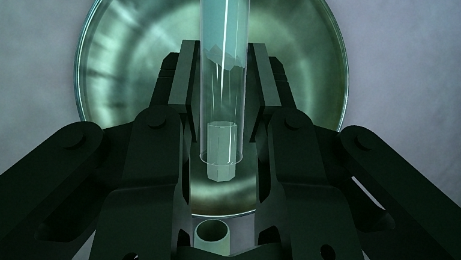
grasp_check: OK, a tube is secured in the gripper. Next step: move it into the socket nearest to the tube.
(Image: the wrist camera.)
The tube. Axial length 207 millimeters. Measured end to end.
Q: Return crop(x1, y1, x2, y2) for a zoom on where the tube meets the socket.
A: crop(140, 70, 330, 260)
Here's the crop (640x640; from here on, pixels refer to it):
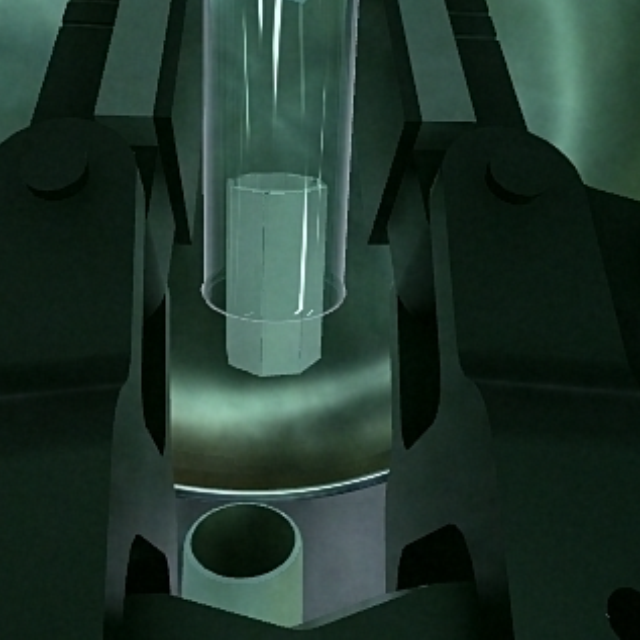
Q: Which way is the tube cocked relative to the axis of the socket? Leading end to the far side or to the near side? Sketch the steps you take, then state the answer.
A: If it were straight, the tube would be seen about 66° from end-on
It's seen about 63° from end-on
Its tail end leans 66 - 63 = 3° to the near side, so its leading end points to the far side
=> Far side
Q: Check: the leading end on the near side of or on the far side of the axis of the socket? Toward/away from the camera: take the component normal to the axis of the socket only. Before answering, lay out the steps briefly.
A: Leading end at (272,352), socket at (243,538)
Gap along the axis ≈ 28.9 mm
Pushed straight in, it lands at (268,524)
Its miss has a component of 13.4 px to the far side
Scale that way ≈ 4.47 px/mm
Offset = 13.4 / 4.47 = 3.0 mm
=> Far side
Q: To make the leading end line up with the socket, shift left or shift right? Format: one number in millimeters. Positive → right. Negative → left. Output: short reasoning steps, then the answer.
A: Leading end at (272,352), socket at (243,538)
Gap along the axis ≈ 28.9 mm
Pushed straight in, it lands at (268,524)
Its miss has a component of 24.3 px right
Scale that way ≈ 6.43 px/mm
Offset = 24.3 / 6.43 = 3.8 mm
=> -3.8
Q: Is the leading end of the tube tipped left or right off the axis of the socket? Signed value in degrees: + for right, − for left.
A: 0
